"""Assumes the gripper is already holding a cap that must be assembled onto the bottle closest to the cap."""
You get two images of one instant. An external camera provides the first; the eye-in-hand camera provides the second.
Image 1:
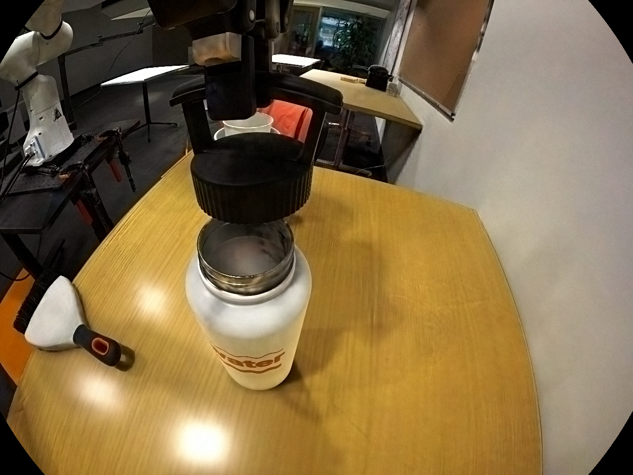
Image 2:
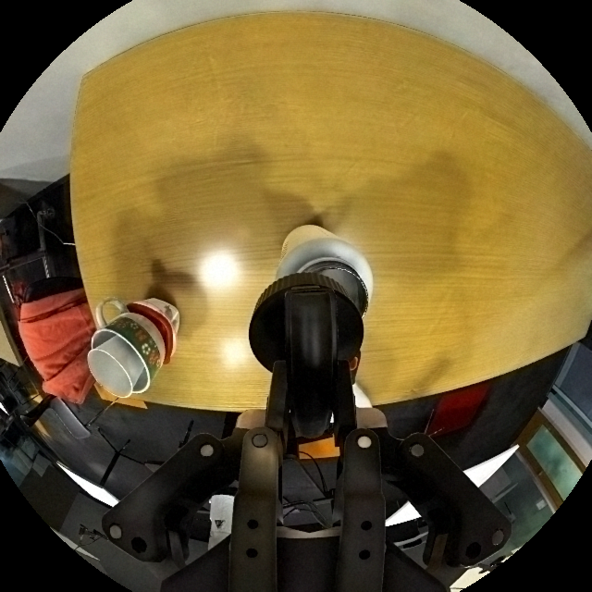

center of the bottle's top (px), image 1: (244, 237)
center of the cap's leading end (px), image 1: (253, 188)
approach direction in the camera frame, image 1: [-0.15, 0.70, 0.70]
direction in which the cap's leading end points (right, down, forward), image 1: [-0.10, 0.71, 0.69]
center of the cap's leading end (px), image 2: (305, 320)
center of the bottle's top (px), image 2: (331, 304)
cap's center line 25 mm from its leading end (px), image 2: (307, 342)
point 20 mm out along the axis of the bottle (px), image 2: (336, 316)
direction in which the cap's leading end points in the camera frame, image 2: [-0.02, -0.40, 0.91]
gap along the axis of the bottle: 20.7 mm
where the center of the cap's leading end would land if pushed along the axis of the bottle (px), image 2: (303, 308)
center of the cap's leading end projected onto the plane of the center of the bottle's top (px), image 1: (253, 214)

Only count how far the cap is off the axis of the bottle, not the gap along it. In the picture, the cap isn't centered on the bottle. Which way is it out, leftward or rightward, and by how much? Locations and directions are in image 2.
Leftward, 20.7 mm

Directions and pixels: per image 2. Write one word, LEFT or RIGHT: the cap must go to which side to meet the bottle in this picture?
RIGHT

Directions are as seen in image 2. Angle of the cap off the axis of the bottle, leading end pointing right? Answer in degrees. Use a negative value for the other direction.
1

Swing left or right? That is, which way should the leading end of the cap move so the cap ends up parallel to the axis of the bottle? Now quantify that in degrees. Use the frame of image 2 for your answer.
1° left

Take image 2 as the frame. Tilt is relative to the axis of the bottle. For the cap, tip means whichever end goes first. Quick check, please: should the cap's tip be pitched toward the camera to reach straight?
No

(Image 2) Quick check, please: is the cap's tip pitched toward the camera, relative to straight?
Yes
